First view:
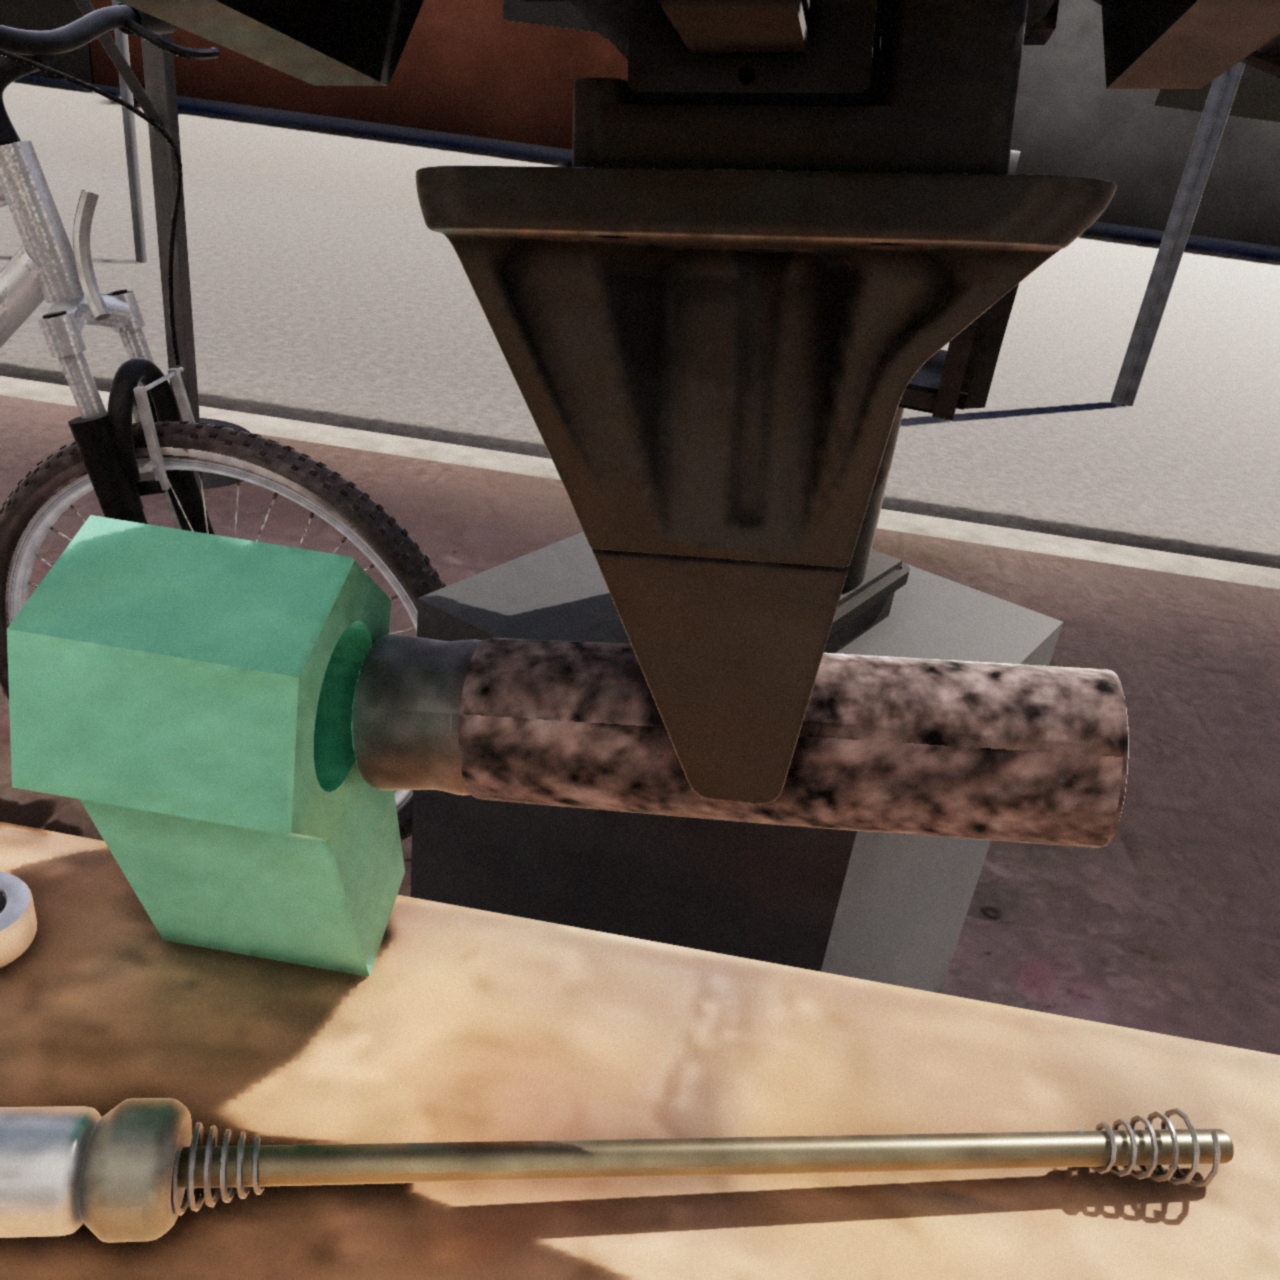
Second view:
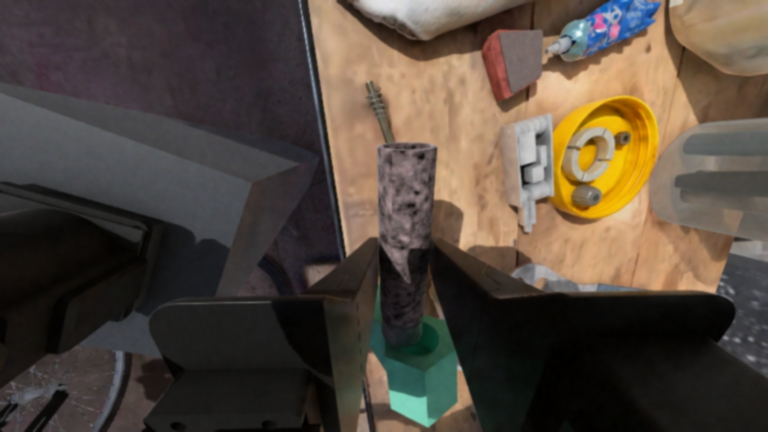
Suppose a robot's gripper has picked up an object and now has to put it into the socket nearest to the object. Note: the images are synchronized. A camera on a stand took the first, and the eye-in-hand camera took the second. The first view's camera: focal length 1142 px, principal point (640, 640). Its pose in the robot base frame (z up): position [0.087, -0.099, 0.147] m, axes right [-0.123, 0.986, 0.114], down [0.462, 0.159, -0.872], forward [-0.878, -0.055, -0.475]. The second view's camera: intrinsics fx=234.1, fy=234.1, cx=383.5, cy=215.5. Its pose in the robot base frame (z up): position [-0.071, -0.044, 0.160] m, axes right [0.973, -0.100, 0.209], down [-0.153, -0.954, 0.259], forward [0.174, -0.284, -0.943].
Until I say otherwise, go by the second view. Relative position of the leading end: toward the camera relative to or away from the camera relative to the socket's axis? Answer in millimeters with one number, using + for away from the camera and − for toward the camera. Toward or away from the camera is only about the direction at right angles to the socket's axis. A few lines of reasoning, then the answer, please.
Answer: The second view: leading end at (401, 330), socket at (417, 337)
The first view: leading end at (379, 710), socket at (345, 706)
Let g be the gap along the axis, d the offset away from the second view's camera, and s the offset to the right in the second view
s ≈ -8.4 mm
In the second view it looks 3.4 mm out along the axis: 0.72 g + 0.7 d + 0.03 s = 3.4
In the first view it looks -0.1 mm across the axis (down is positive): 0.94 d + 0.34 s = -0.1
Solving: g = 2.2 mm, d = 2.9 mm
Answer: 2.9

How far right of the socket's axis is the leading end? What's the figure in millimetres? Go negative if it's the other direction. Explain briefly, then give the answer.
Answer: Leading end at (401, 330), socket at (417, 337)
Gap along the axis ≈ 2.3 mm
Pushed straight in, it lands at (401, 333)
Its miss has a component of 15.2 px left
Scale that way ≈ 1.81 px/mm
Offset = 15.2 / 1.81 = 8.4 mm
Answer: -8.4

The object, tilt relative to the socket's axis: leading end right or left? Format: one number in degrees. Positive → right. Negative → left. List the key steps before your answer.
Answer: Leading end at (401, 330)
50 mm back along its center line: (403, 254)
If it were straight, that would be at (393, 248)
The difference has a component of 9.3 px right
At about 2.06 px/mm, that's 9.3 / 2.06 = 4.5 mm
Its tail end leans asin(4.5 / 50) = 5° that way, so its leading end points left
Answer: -5

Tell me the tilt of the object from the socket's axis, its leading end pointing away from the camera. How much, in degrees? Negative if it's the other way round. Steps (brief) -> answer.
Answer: If it were straight, the object would be seen about 47° from end-on
It's seen about 40° from end-on
Its tail end leans 47 - 40 = 7° toward the camera, so its leading end points away from the camera
Answer: 7
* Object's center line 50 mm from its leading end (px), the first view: (723, 735)
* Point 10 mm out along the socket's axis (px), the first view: (416, 718)
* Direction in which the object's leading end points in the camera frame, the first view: [-0.98, -0.06, 0.17]
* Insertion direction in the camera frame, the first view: [-0.99, -0.16, 0.05]
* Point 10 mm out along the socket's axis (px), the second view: (416, 322)
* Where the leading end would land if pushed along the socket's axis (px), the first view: (363, 708)
